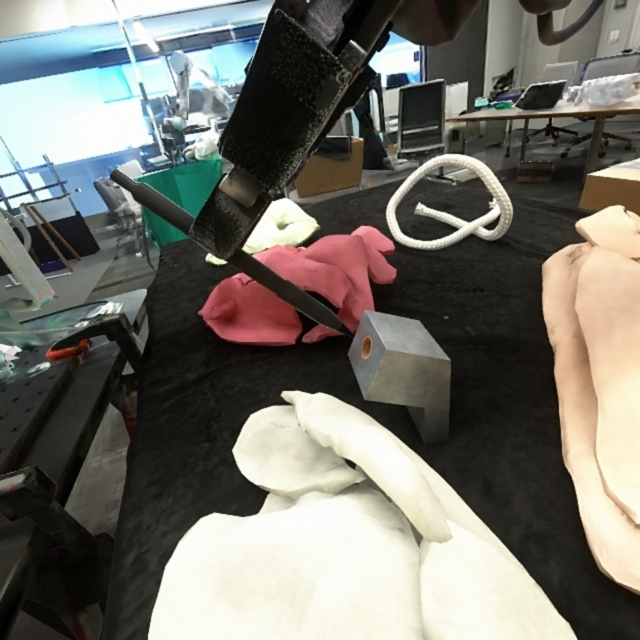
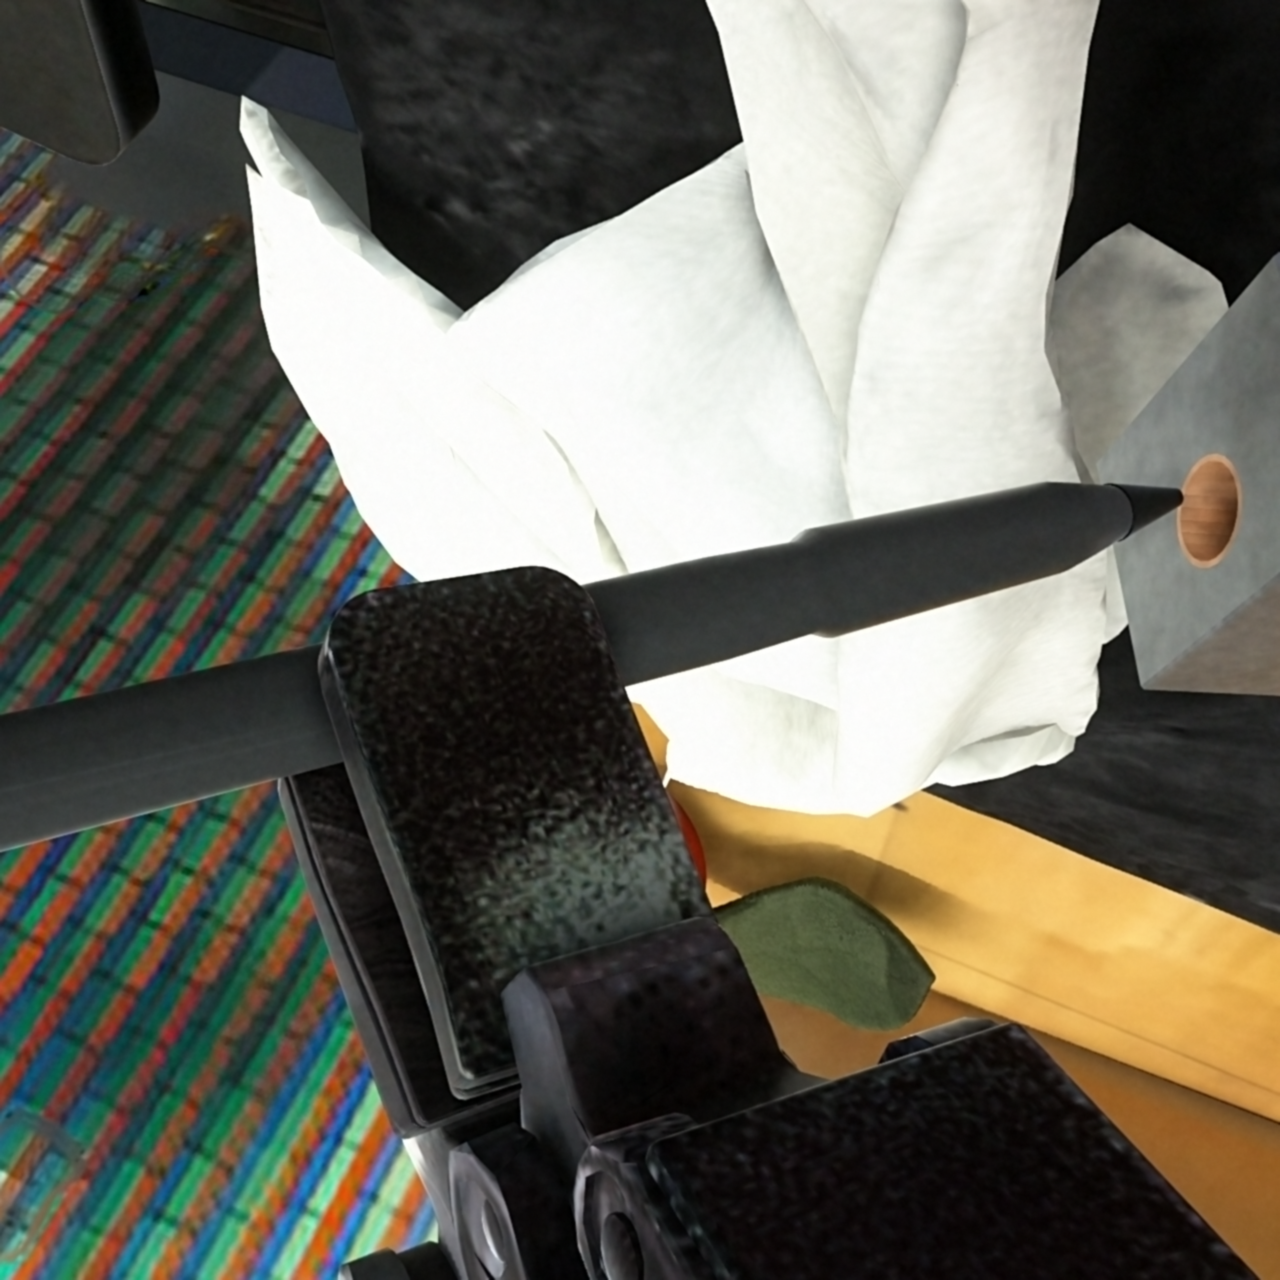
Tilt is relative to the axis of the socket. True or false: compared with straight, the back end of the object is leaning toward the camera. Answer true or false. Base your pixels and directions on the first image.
true
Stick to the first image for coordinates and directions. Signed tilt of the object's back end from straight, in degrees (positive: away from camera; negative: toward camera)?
-3.5°
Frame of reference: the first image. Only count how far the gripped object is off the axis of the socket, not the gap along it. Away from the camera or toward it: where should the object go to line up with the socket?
Toward it
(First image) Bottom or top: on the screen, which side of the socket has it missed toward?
top
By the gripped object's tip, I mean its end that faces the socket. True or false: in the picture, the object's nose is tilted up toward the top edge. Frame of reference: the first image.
False
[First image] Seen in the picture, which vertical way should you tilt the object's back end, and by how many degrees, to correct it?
Down, 22.0°
